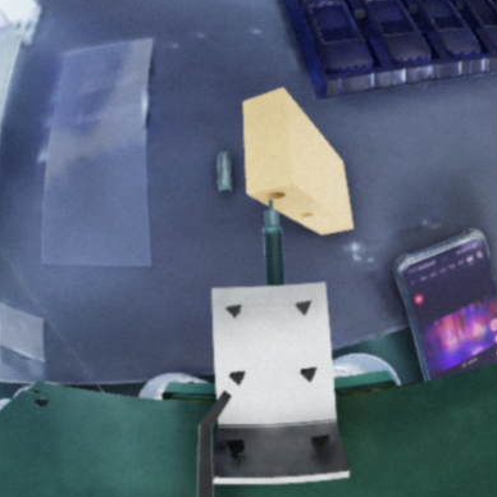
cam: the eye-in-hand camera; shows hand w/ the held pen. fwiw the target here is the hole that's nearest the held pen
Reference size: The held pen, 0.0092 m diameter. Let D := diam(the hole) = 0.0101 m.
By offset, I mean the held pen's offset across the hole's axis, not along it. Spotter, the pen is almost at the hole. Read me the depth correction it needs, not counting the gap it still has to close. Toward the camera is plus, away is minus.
-3.0 mm

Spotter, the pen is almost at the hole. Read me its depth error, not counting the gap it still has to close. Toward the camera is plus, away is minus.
+3.0 mm

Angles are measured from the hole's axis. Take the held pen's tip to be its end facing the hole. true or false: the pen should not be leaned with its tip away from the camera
false

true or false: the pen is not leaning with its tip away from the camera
true
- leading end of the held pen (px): (270, 199)
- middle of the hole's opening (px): (275, 195)
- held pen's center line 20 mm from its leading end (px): (273, 239)
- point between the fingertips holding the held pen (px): (278, 333)
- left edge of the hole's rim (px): (265, 196)
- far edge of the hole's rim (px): (275, 198)
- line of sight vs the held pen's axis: 85°
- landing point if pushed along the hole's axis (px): (270, 193)
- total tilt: 14°
